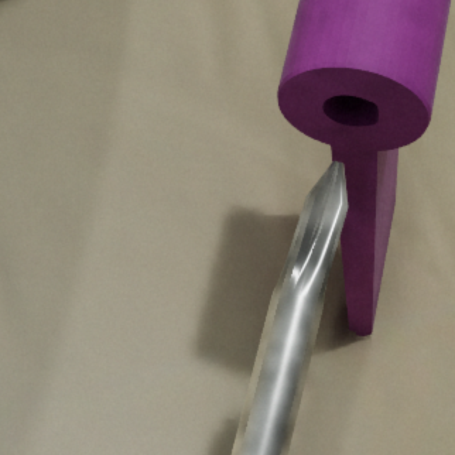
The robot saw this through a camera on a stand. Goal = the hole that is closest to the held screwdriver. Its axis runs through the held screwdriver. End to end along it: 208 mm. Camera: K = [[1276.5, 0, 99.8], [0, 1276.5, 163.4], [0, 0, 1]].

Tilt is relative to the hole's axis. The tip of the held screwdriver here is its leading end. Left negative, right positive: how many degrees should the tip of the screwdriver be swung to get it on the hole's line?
-2°
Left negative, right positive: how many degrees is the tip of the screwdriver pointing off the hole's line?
2°
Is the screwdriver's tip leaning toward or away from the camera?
It's leaning toward the camera.
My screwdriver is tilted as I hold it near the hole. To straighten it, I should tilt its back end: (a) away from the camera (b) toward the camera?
b
